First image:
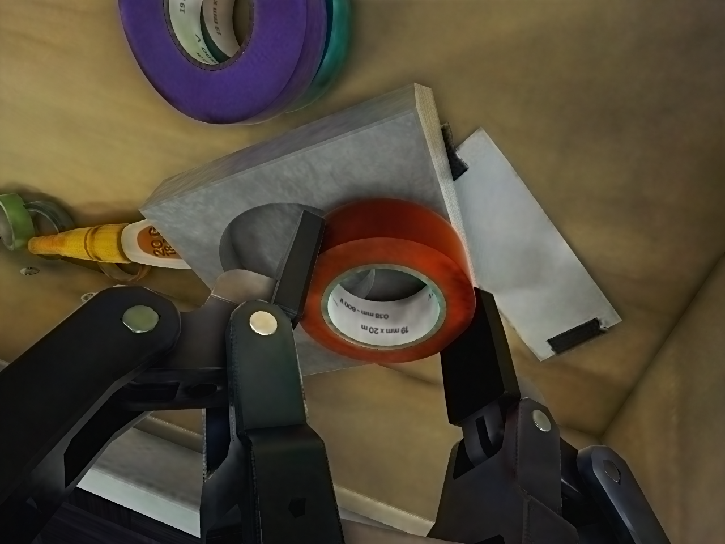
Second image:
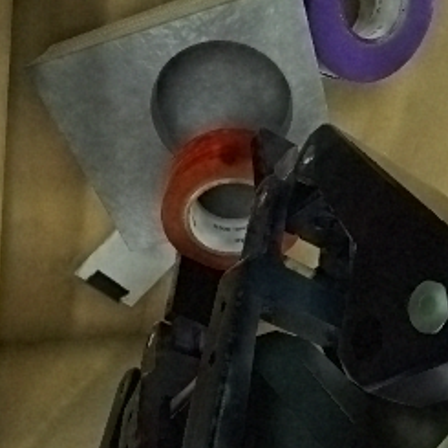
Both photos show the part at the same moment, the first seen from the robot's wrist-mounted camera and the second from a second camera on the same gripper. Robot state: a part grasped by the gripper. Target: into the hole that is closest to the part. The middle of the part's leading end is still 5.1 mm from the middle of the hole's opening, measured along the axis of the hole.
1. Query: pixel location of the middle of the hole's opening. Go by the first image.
[297, 268]
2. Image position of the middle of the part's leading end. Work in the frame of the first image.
[382, 267]
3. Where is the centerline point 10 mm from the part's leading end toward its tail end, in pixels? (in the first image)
[382, 289]
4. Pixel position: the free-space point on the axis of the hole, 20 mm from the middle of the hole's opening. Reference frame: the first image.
[285, 311]
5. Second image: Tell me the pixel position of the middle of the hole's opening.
[221, 112]
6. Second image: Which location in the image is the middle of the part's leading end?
[233, 186]
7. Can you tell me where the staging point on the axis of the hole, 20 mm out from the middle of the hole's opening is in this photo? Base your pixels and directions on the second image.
[218, 137]
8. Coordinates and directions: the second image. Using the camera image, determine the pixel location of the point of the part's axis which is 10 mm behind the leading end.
[233, 202]
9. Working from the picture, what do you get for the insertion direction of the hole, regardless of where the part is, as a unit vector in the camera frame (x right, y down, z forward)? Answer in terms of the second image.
[0.01, -0.47, 0.88]
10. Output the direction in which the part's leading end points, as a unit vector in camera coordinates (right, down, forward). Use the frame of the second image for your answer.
[0.00, -0.49, 0.87]
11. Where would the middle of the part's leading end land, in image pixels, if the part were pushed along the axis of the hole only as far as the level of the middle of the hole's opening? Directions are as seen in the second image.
[233, 179]
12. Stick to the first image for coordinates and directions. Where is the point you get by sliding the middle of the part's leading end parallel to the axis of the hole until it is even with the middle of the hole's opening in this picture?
[383, 257]
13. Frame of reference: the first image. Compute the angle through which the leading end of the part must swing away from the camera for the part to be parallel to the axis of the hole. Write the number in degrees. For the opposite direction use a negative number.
0
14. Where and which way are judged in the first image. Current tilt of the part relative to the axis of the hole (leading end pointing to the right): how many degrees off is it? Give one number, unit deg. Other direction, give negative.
-1
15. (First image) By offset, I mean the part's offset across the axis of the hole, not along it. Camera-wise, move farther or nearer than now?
Farther
